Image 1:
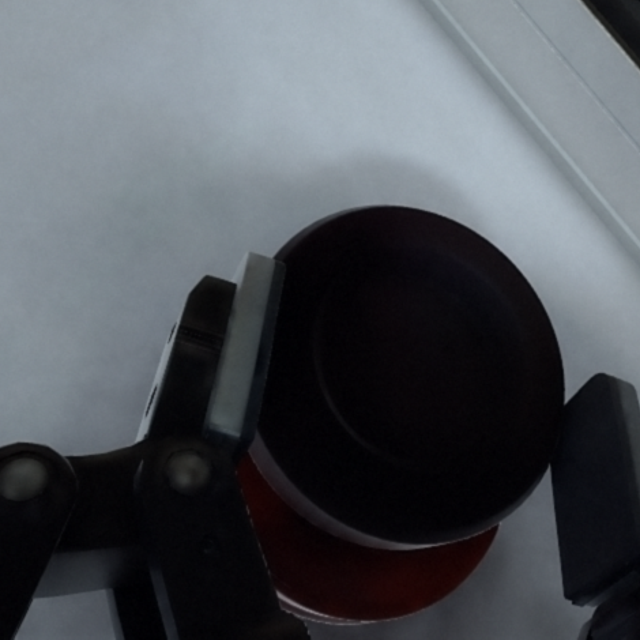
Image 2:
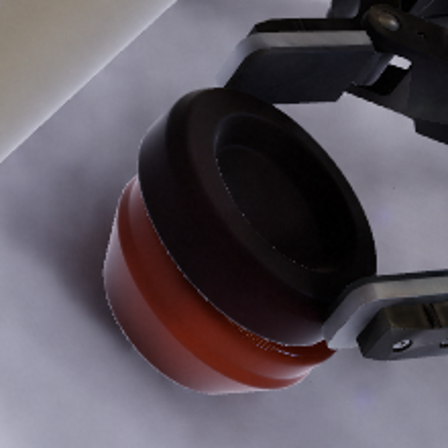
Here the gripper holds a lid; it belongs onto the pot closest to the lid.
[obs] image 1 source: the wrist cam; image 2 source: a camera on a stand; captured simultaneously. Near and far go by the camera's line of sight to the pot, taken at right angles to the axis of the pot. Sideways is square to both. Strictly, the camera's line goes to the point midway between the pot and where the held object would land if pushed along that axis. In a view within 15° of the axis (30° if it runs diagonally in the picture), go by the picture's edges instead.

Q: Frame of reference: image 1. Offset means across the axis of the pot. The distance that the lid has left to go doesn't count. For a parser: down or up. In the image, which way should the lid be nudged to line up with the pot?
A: down

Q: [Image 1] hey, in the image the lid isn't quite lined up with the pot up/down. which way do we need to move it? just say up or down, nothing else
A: down

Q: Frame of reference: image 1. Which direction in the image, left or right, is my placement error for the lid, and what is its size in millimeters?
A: Right, 1.0 mm

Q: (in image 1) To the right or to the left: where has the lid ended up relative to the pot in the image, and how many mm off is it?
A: To the right, 1.0 mm
